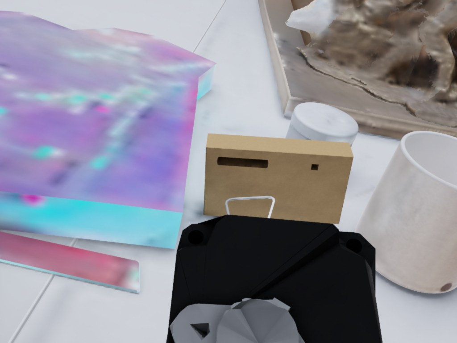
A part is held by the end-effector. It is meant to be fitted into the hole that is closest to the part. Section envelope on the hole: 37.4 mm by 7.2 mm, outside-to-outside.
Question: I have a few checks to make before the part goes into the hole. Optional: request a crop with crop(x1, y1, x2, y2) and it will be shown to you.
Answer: crop(160, 130, 270, 240)
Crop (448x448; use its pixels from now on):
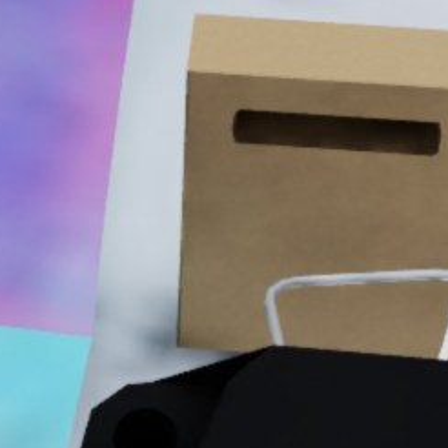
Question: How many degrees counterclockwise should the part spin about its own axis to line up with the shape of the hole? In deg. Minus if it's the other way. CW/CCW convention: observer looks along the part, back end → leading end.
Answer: -9
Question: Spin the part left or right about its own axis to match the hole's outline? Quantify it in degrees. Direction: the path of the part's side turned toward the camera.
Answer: 9 degrees right
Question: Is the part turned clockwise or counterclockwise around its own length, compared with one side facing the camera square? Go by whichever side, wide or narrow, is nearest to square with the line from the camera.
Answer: Counterclockwise
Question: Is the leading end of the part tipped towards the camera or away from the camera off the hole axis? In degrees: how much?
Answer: 2 degrees away
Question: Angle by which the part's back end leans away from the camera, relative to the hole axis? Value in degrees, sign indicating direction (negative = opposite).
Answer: -2
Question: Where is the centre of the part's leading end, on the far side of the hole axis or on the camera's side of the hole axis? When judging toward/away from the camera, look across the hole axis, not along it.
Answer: Camera's side
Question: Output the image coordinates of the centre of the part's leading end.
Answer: (367, 275)
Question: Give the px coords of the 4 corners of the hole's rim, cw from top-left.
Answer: (233, 108), (442, 122), (439, 156), (231, 142)
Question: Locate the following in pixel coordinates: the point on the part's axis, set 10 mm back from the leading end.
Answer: (365, 311)
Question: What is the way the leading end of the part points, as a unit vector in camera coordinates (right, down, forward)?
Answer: [0.06, -0.51, 0.86]
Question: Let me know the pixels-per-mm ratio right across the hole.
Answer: 5.6
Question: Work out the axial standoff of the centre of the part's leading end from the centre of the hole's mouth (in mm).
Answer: 51
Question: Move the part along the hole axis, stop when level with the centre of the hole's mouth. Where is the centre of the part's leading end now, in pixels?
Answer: (367, 106)
